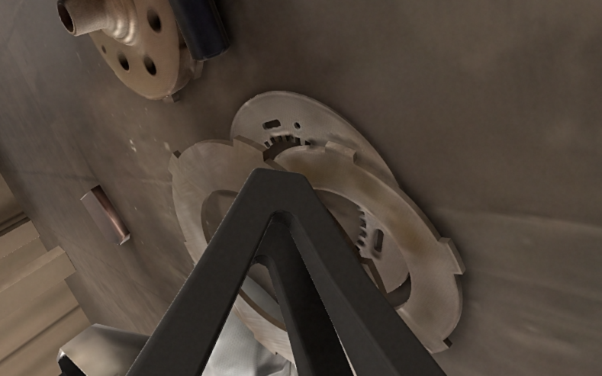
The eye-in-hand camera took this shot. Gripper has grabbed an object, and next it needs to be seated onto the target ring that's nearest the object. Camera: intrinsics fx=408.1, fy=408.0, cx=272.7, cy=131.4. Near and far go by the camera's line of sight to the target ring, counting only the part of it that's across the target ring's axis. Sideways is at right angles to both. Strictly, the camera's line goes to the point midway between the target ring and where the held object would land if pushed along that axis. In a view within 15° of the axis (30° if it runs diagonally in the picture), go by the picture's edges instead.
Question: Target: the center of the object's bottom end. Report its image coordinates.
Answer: (262, 260)

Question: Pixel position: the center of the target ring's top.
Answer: (342, 251)

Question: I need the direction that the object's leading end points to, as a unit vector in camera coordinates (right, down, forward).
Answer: [0.66, -0.42, 0.63]

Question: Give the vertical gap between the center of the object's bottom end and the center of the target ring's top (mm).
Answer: 35 mm

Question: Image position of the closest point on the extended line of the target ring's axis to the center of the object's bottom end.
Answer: (287, 309)

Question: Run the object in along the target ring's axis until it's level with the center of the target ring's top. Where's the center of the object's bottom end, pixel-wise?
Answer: (321, 207)

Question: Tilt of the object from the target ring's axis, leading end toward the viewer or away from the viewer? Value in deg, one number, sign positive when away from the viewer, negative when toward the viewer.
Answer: 3

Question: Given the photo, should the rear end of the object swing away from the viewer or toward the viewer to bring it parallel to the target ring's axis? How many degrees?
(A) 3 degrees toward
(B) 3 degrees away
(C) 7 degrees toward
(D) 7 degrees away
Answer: B

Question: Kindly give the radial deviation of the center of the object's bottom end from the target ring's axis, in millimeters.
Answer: 22 mm
